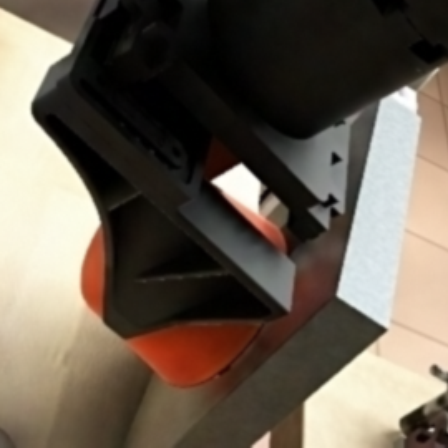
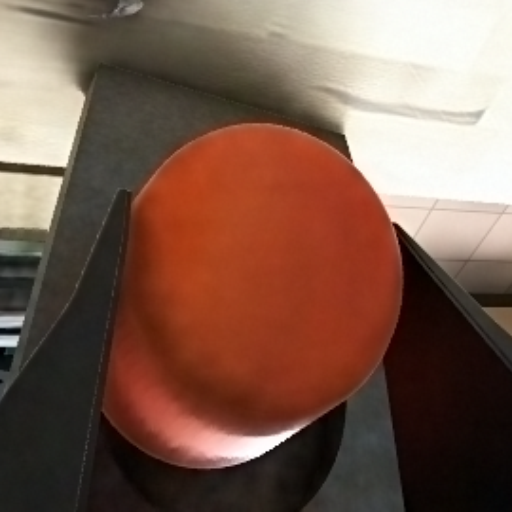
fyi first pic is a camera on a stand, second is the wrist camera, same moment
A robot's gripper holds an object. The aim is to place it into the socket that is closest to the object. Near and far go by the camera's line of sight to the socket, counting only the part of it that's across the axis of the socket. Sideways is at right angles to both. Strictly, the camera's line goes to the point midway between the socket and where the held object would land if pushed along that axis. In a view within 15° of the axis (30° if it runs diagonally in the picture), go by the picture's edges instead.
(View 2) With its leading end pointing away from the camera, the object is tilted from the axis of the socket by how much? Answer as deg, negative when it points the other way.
17
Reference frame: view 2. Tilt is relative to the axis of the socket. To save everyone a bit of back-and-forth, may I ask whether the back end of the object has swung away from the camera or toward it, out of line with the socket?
Toward
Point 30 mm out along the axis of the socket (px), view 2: (278, 296)
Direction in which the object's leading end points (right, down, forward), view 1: [0.69, 0.58, 0.43]
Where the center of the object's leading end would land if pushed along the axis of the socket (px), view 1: (244, 316)
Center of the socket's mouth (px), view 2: (230, 353)
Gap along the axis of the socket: 11.4 mm
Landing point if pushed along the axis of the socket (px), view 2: (201, 320)
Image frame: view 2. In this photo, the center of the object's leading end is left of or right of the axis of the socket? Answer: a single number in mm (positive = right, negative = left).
-12.0
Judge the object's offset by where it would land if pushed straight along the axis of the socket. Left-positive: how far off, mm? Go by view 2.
12.0 mm
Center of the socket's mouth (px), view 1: (260, 290)
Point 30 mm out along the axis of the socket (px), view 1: (197, 250)
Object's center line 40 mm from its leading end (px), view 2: (257, 245)
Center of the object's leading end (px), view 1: (220, 301)
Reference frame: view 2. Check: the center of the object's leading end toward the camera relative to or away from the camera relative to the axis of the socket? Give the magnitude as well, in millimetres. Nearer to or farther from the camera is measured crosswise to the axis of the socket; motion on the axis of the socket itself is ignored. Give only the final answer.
Away, 0.8 mm
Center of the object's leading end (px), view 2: (217, 299)
